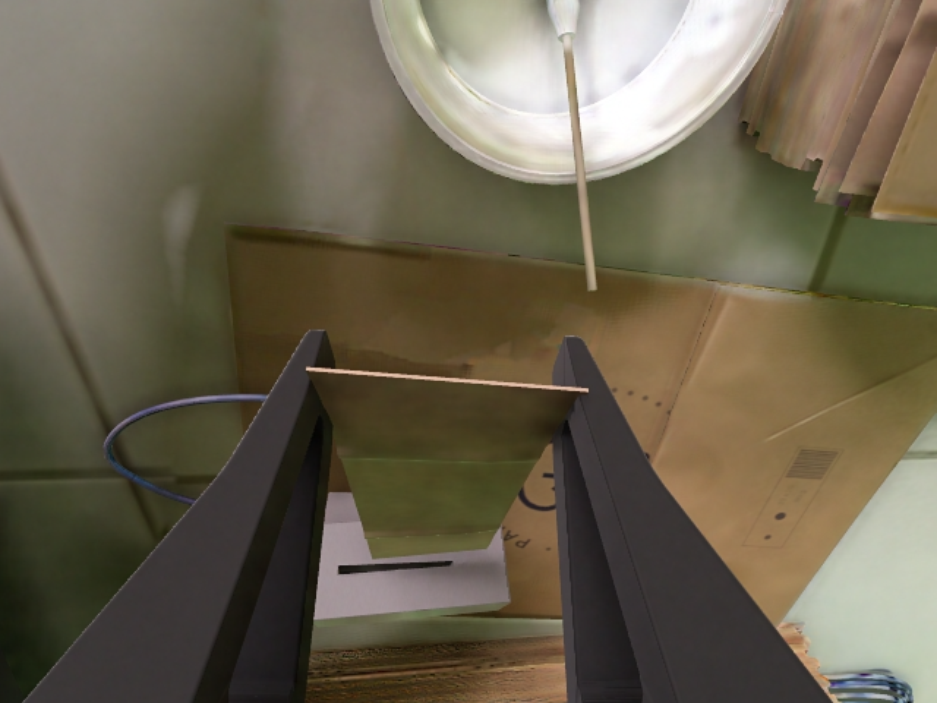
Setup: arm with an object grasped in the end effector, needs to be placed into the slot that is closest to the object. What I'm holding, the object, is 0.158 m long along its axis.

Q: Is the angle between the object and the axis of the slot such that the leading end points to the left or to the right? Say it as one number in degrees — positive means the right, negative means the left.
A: 4
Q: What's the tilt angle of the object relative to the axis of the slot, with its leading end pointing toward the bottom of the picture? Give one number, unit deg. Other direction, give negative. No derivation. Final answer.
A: -1
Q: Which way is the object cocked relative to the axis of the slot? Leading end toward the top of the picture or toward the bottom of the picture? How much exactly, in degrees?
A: 1° up
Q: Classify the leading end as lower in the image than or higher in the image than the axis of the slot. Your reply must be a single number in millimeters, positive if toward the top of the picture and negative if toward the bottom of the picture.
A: 2
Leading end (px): [430, 553]
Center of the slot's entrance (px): [396, 565]
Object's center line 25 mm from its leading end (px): [431, 540]
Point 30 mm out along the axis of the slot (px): [399, 551]
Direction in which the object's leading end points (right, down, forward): [-0.07, 0.48, 0.88]
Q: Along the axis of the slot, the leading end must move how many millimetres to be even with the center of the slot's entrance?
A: Unclear when looking along the axis: about 9 to 36 mm. A look from the side would settle it.
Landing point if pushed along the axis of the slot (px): [426, 561]
